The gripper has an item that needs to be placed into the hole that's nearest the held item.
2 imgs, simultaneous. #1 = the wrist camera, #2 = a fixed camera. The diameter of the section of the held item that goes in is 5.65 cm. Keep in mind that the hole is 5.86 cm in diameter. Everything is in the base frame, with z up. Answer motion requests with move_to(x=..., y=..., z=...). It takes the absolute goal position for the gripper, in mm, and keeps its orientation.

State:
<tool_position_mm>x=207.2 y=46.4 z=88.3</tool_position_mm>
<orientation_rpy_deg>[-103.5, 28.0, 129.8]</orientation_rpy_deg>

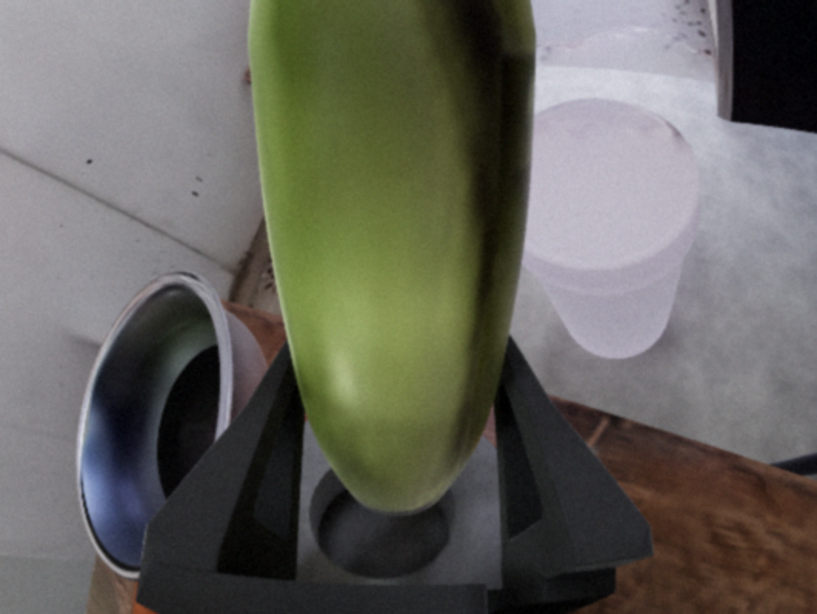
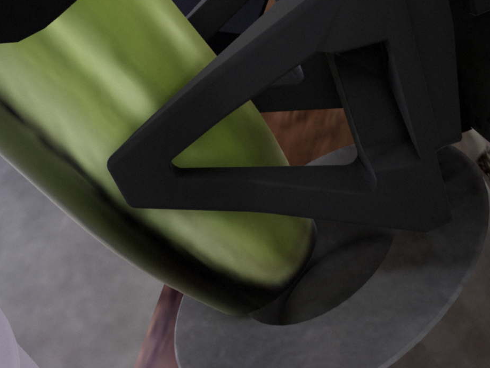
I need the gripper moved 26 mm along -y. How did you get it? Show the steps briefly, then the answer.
Now at x=207.2 y=46.4 z=88.3
Move by x=0.0 y=-26.0 z=0.0
x: 207.2 + 0.0 = 207.2
y: 46.4 - 26.0 = 20.4
z: 88.3 + 0.0 = 88.3
Final answer: move_to(x=207.2, y=20.4, z=88.3)

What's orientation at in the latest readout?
[-103.5, 28.0, 129.8]
